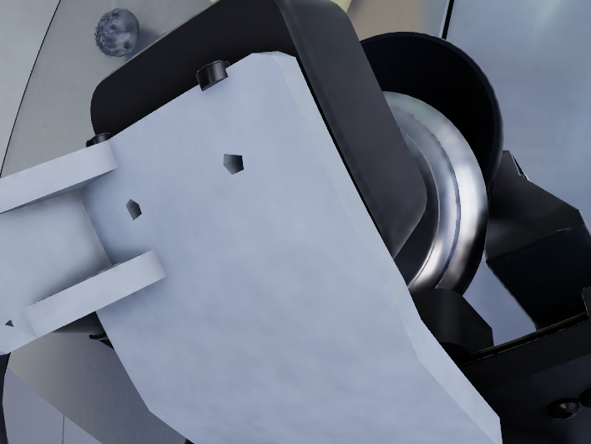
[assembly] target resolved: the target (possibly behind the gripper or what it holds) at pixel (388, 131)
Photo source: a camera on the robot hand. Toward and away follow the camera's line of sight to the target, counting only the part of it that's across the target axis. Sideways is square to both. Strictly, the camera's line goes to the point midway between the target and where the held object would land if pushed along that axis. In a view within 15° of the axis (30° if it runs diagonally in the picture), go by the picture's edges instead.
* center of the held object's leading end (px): [366, 214]

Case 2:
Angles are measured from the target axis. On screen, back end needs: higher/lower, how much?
Higher, 7°
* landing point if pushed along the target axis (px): [377, 218]

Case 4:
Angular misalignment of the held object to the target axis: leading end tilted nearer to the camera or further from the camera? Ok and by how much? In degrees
6° nearer

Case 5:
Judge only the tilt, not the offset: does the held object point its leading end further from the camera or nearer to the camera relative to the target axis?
nearer
